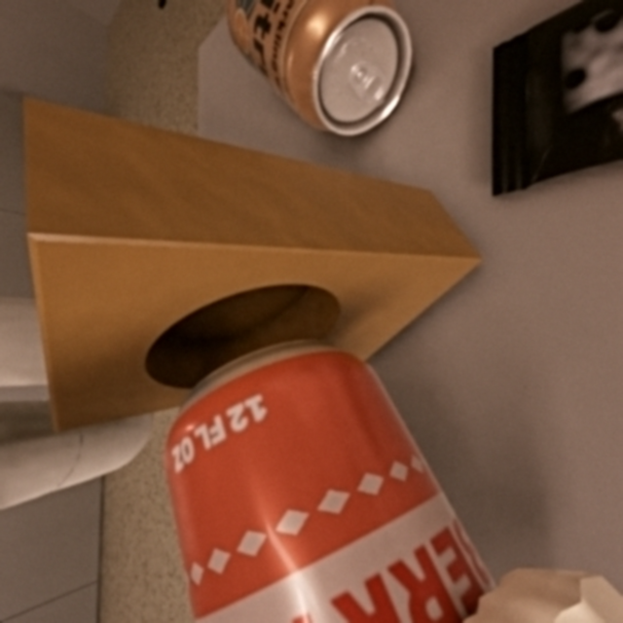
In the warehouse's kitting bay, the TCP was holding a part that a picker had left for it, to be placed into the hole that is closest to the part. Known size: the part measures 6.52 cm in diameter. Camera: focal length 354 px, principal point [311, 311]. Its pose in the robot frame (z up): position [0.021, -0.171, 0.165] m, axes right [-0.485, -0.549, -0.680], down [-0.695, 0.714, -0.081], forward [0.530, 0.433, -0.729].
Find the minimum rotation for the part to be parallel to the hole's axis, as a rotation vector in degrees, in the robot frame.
[0, -2, -4]
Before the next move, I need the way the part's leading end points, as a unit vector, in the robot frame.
[0.99, -0.12, -0.03]
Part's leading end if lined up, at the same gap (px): [266, 388]
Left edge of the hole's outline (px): [152, 379]
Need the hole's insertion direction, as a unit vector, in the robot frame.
[0.98, -0.19, 0.00]
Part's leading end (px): [265, 387]
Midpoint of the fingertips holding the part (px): [422, 594]
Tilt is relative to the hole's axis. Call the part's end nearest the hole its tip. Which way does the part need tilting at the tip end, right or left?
Right
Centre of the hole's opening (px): [251, 344]
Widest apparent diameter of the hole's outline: 205 px
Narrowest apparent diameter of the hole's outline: 86 px
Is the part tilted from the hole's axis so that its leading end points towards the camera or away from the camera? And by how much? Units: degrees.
Away, 4°
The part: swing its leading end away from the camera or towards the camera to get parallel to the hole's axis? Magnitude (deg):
Towards, 4°
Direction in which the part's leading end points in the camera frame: [-0.39, -0.77, 0.50]
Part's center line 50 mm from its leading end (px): [332, 564]
